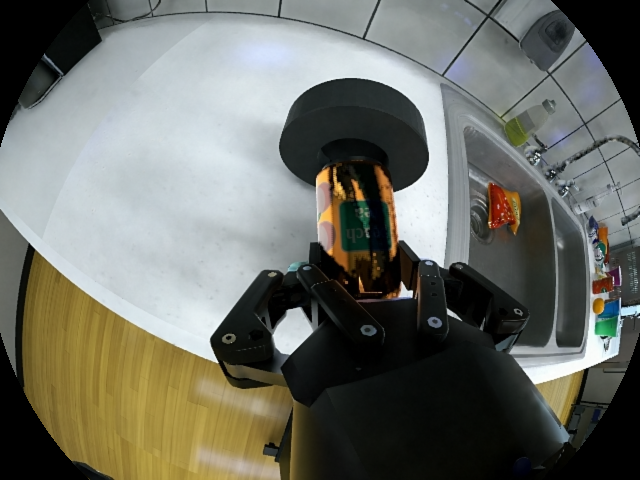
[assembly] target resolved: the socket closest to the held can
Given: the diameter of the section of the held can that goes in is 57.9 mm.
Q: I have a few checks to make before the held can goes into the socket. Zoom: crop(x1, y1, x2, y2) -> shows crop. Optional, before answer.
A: crop(190, 50, 450, 310)
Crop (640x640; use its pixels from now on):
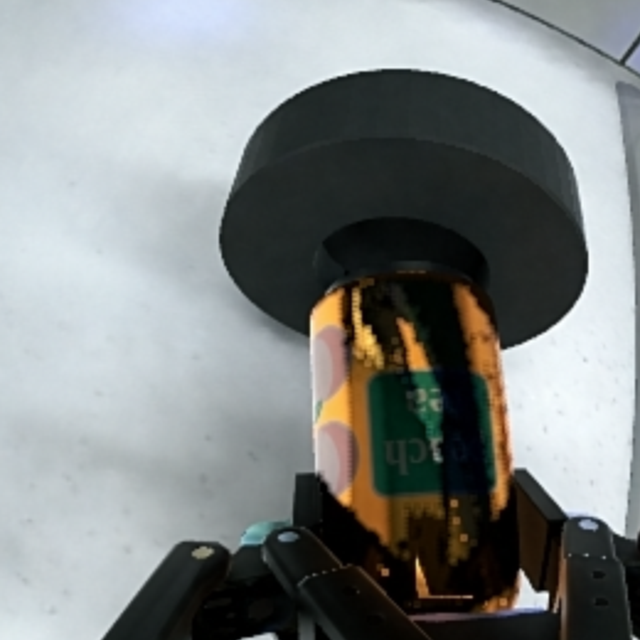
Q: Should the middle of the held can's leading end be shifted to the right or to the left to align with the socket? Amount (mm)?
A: Left, 0.2 mm
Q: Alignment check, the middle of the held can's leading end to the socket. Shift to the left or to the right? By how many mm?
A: Left, 0.2 mm
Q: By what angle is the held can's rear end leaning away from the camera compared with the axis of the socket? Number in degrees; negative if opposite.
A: 8
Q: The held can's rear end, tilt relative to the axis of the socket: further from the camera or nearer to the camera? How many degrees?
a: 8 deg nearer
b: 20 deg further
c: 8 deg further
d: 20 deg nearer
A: c
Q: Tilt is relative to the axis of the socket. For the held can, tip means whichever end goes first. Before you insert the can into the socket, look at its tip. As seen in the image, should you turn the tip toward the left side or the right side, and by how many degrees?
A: The right side, 9 degrees
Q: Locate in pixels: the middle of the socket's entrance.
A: [401, 275]
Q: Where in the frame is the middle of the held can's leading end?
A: [400, 296]
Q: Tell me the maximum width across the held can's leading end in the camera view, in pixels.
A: 154 px
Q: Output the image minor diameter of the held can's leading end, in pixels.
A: 67 px
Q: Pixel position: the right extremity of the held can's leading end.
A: [476, 294]
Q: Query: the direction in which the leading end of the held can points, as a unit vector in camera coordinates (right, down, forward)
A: [-0.04, -0.99, 0.16]
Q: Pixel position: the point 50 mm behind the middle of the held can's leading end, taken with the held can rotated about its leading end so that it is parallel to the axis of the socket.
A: [385, 444]
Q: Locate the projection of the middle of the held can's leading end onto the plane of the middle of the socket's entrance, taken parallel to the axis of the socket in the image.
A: [402, 270]
